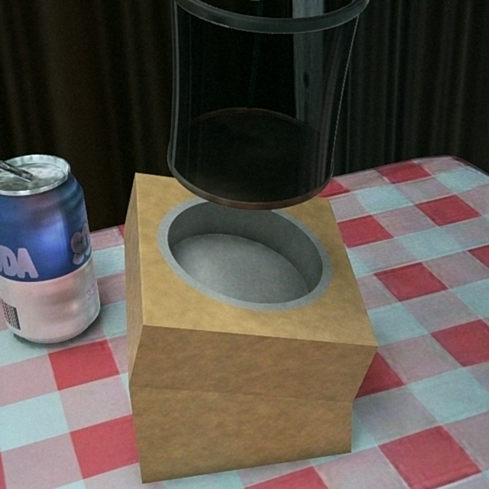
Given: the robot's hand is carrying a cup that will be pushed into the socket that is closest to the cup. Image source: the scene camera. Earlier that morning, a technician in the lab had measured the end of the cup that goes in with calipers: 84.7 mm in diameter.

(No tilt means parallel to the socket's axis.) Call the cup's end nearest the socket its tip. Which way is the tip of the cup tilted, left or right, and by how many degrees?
Right, 9 degrees
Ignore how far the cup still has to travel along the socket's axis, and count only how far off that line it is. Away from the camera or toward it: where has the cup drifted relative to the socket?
Toward it
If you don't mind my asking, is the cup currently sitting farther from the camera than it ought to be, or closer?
closer
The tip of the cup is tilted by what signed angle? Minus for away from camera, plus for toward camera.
-5°
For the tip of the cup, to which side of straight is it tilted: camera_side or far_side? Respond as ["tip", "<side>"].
["tip", "far_side"]
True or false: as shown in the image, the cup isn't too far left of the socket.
False
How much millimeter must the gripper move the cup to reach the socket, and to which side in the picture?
11.5 mm to the right
